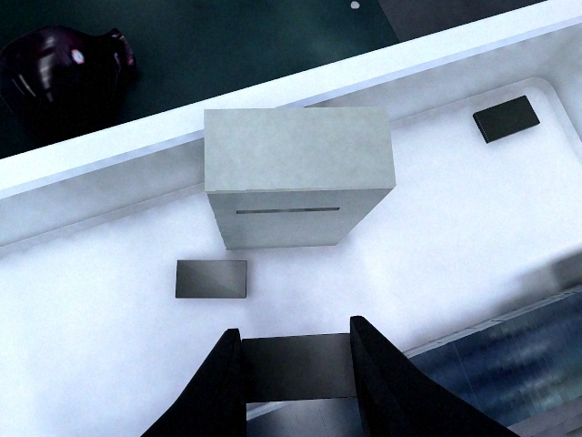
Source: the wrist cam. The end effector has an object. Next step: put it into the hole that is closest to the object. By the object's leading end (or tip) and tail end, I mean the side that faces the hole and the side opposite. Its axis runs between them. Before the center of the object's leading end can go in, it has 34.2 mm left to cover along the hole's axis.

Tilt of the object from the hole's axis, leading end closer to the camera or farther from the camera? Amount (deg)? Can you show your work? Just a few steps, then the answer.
Leading end at [296, 335]
10 mm back along its center line: [299, 377]
If it were straight, that would be at [299, 377]
The difference has a component of 0.1 px closer to the camera
At about 0.46 px/mm, that's 0.1 / 0.46 = 0.2 mm
Its tail end leans asin(0.2 / 10) = 1° that way, so its leading end points farther from the camera
So: 1° farther
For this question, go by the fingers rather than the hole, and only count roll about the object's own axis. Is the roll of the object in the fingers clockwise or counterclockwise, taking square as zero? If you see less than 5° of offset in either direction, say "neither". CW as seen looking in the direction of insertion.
neither
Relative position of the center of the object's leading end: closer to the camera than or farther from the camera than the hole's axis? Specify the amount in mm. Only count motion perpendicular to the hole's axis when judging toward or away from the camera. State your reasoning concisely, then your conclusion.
Leading end at [296, 335], hole at [288, 210]
Gap along the axis ≈ 34.2 mm
Pushed straight in, it lands at [289, 204]
Its miss has a component of 5.5 px closer to the camera
Scale that way ≈ 0.89 px/mm
Offset = 5.5 / 0.89 = 6.2 mm
So: 6.2 mm closer
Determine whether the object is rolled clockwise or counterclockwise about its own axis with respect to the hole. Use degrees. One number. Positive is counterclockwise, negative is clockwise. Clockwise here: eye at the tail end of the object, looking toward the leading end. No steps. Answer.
5
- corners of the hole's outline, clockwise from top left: [236, 210], [340, 207], [338, 210], [236, 214]
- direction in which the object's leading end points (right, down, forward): [-0.06, -0.97, 0.24]
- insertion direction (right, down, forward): [-0.05, -0.97, 0.22]
